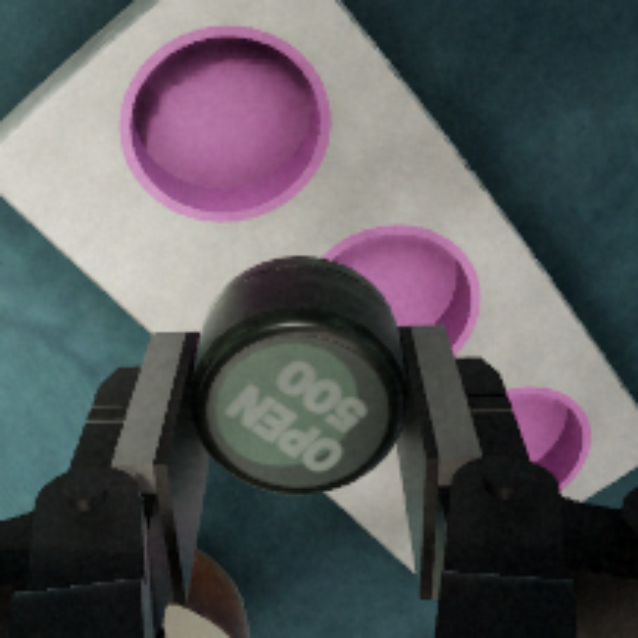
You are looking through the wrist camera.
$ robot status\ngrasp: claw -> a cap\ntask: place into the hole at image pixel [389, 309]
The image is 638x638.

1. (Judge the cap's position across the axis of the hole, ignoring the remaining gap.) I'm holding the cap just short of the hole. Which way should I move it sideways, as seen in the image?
Right.
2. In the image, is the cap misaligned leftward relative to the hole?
Yes
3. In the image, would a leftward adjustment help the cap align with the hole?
No
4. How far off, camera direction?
22.4 mm too close to the camera.
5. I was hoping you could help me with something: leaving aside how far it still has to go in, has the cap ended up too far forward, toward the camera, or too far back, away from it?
forward
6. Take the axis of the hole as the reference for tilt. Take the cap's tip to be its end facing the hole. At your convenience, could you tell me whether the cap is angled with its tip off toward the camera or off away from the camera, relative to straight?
Away
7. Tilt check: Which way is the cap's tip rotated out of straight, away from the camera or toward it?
The tip is rotated 5° away from the camera.
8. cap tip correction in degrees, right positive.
-6
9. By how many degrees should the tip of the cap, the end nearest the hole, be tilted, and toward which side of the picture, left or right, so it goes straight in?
6° to the left
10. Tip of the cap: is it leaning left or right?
Right.
